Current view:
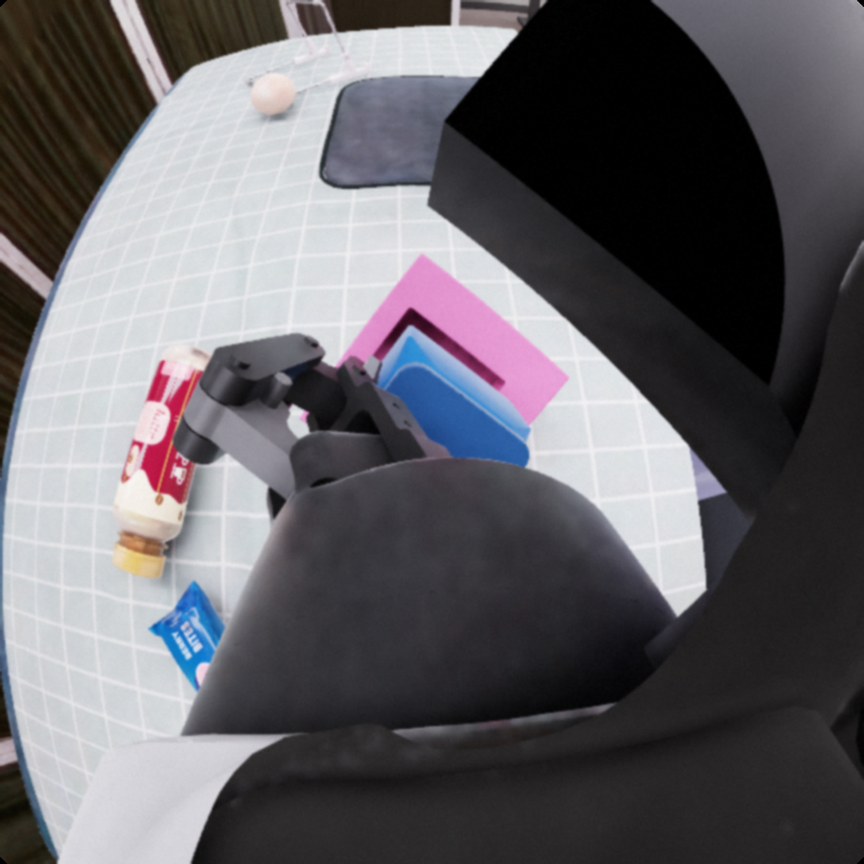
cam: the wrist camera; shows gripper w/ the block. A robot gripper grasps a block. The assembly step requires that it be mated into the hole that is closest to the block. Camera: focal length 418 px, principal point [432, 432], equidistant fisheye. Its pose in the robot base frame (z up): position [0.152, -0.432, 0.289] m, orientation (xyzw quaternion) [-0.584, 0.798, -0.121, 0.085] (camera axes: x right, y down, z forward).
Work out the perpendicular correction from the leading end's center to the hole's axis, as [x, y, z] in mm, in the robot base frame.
[2.9, -1.3, 2.4]

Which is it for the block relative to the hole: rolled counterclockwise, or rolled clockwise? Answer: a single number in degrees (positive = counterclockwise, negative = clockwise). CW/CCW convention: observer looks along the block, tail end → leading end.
1

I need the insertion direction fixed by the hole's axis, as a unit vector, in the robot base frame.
[0.60, -0.12, -0.79]

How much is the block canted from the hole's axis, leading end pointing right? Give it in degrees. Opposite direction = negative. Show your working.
Leading end at [422, 414]
20 mm back along its center line: [423, 428]
If it were straight, that would be at [425, 428]
The difference has a component of 1.2 px left
At about 2.29 px/mm, that's 1.2 / 2.29 = 0.5 mm
Its tail end leans asin(0.5 / 20) = 1° that way, so its leading end points right
=> 1

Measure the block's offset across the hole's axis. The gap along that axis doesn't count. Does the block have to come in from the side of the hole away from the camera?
Yes

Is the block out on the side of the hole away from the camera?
Yes
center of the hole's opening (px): [421, 393]
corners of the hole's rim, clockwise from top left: [410, 306], [506, 382], [431, 470], [335, 405]
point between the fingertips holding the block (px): [424, 421]
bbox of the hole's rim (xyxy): [335, 306, 506, 470]
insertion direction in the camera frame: [-0.07, -0.36, 0.93]
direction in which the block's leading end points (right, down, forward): [-0.04, -0.36, 0.93]

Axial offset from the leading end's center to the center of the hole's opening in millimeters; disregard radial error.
Hard to tell at this size: about 12 to 36 mm. A closer look would help.
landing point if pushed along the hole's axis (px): [420, 400]
